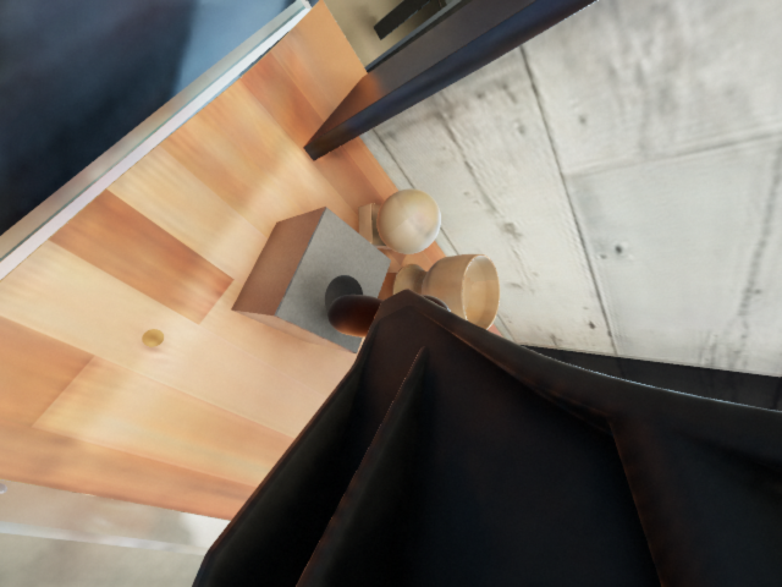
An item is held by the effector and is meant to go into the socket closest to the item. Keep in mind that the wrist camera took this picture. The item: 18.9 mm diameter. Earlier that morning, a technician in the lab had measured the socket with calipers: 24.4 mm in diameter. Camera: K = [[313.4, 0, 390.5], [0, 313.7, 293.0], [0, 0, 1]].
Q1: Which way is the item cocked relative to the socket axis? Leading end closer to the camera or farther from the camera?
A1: farther
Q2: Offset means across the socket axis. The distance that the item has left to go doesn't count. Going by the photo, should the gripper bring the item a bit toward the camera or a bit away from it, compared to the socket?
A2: A bit away from the camera, 3.1 mm.
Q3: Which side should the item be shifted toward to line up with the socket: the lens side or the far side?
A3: the far side
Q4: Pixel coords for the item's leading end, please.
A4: (343, 313)
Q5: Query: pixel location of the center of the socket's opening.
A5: (345, 299)
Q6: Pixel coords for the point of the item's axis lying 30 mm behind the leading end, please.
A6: (372, 317)
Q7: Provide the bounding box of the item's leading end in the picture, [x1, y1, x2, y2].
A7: [326, 296, 359, 331]
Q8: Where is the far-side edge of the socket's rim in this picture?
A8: (363, 300)
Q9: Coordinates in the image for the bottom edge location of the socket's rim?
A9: (343, 323)
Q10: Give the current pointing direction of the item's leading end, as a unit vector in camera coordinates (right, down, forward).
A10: [-0.53, 0.01, 0.85]
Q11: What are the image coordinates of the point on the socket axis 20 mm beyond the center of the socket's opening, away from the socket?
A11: (371, 300)
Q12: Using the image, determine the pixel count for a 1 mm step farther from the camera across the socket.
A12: 1.6
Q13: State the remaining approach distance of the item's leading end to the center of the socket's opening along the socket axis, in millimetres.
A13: 3.6 mm
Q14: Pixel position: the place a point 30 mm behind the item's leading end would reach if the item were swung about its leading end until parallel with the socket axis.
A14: (386, 317)
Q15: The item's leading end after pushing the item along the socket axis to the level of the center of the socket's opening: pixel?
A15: (339, 313)
